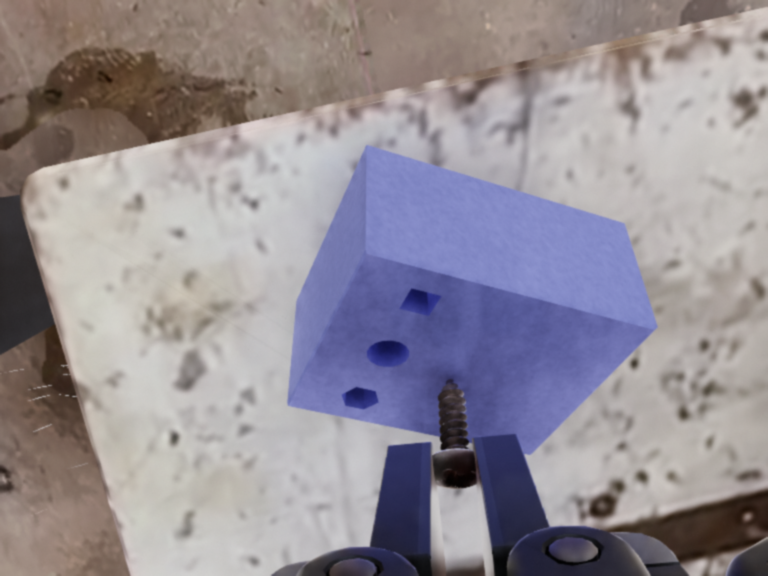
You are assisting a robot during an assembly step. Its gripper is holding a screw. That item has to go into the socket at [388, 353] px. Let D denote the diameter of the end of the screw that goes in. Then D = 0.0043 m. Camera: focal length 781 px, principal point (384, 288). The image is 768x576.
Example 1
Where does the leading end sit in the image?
(449, 380)
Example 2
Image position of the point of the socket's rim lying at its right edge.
(409, 352)
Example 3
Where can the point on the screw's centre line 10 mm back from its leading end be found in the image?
(453, 437)
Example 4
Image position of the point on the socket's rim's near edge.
(386, 340)
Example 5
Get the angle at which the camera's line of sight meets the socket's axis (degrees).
52
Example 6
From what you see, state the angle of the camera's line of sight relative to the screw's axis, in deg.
58
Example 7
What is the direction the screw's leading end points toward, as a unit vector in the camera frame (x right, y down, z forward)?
[0.00, -0.77, 0.63]
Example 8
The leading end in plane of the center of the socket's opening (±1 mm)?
yes
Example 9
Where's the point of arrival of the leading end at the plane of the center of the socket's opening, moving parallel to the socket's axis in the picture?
(449, 379)
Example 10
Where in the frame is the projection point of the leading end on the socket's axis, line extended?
(388, 355)
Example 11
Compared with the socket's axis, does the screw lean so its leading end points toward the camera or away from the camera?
toward
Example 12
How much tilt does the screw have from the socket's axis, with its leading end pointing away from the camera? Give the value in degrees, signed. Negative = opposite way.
-3
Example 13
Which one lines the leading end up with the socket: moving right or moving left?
left
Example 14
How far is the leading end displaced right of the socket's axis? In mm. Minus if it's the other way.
9
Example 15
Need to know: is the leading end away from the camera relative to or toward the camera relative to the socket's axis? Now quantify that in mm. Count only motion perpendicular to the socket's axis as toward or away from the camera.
7 mm away
